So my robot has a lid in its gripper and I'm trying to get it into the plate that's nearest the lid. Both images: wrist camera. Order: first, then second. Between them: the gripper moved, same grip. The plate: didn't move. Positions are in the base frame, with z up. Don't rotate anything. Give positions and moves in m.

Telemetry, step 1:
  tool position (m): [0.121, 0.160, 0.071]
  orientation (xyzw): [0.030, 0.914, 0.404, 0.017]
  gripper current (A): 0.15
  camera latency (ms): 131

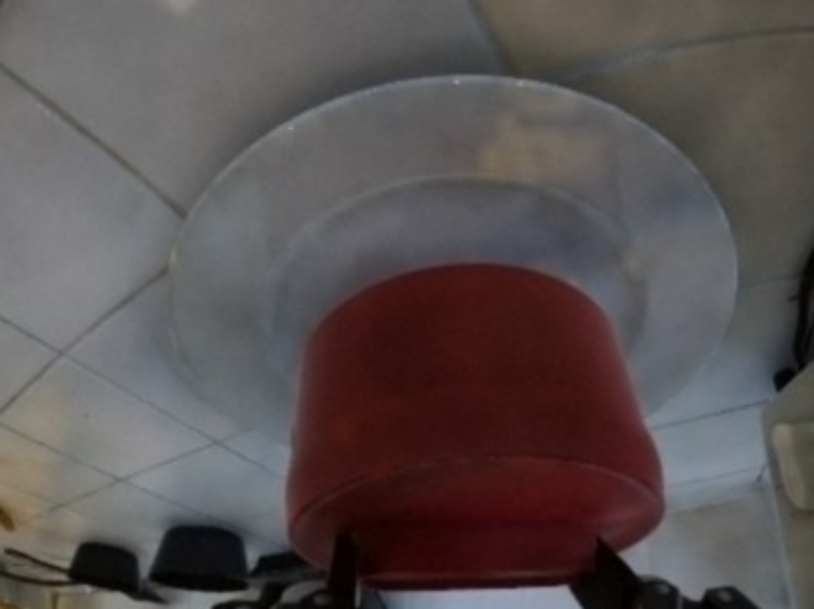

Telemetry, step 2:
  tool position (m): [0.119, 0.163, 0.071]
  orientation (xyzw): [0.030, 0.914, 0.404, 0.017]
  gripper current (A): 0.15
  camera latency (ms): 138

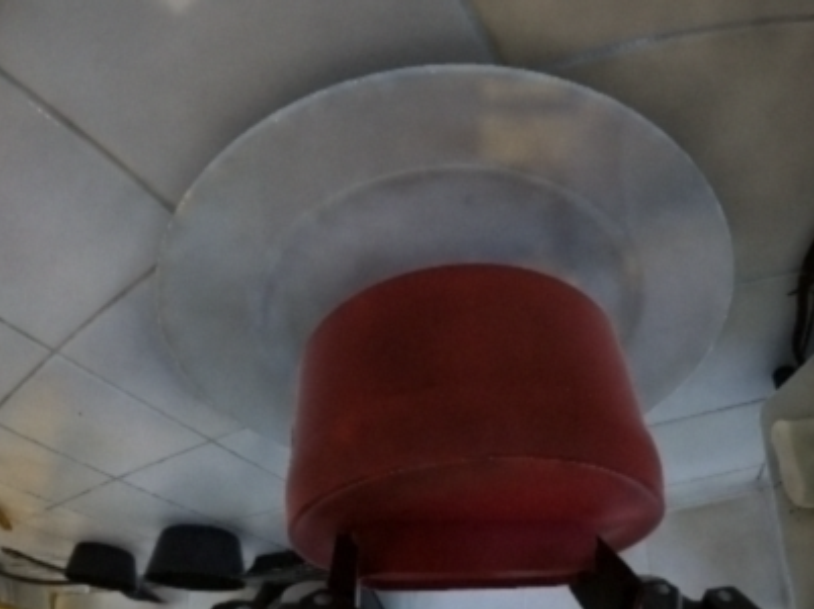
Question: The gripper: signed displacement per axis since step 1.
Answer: [-0.002, 0.003, 0.000]
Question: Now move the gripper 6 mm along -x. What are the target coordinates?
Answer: [0.113, 0.163, 0.071]
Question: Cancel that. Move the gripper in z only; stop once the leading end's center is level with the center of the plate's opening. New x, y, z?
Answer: [0.119, 0.163, 0.061]
